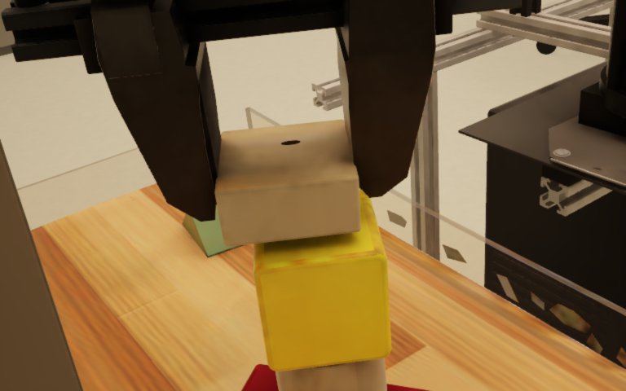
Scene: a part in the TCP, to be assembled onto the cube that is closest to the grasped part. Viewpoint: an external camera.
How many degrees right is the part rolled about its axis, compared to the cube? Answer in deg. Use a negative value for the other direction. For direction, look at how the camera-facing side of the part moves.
0

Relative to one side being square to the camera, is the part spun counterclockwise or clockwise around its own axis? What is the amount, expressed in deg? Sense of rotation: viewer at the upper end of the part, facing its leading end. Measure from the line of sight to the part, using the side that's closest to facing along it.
clockwise, 2 deg

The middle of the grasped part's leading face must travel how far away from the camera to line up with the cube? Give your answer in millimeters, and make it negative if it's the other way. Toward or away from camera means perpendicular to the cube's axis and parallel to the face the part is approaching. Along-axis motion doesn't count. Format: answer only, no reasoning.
-3.4

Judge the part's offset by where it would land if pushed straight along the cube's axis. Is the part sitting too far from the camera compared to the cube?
Yes

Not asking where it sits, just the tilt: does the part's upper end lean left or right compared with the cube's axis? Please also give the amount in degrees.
0 deg

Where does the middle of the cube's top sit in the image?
(314, 223)

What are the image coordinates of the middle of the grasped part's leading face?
(290, 206)

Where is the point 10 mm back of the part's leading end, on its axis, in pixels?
(285, 167)

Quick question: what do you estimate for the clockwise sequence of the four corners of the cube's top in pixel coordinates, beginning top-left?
(255, 199), (367, 187), (384, 251), (253, 266)

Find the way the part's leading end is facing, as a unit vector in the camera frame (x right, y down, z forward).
[0.10, 0.87, 0.49]

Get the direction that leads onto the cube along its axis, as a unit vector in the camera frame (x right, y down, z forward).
[0.09, 0.87, 0.48]

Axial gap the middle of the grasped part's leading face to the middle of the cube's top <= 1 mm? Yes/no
no

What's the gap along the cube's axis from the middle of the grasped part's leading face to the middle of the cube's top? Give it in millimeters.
3.4 mm

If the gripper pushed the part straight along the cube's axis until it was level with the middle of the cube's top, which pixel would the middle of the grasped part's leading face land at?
(292, 218)
